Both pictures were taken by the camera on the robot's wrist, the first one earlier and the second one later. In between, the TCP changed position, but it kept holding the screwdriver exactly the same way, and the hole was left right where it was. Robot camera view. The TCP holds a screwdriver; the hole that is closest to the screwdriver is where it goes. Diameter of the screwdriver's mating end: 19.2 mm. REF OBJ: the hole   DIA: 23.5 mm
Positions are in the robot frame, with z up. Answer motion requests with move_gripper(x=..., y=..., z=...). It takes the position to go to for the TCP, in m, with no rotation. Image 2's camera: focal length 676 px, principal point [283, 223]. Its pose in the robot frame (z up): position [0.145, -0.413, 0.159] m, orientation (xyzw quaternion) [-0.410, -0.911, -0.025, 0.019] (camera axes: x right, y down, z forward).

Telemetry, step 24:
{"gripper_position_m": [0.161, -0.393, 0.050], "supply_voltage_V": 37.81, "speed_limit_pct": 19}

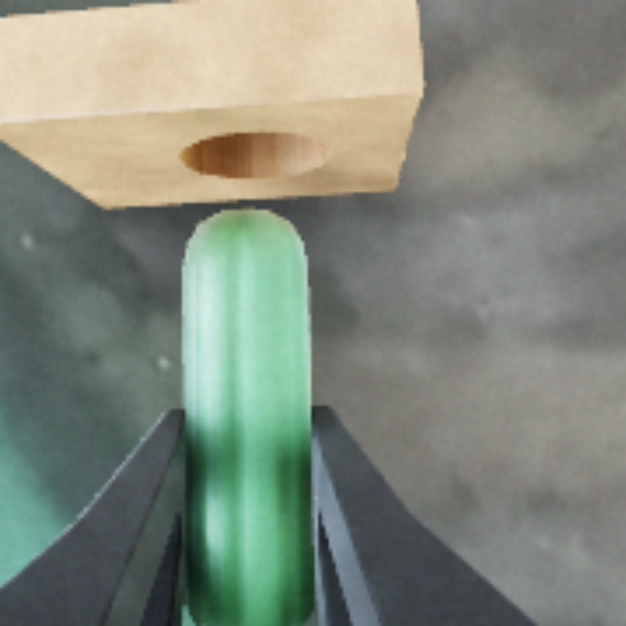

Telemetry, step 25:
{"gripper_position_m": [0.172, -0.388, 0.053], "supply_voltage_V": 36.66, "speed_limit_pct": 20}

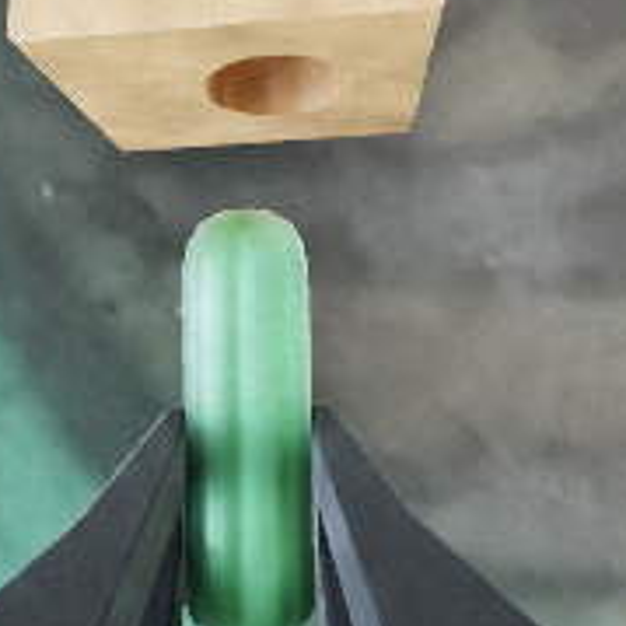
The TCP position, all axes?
[0.172, -0.388, 0.053]
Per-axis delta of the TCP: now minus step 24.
[0.011, 0.005, 0.003]
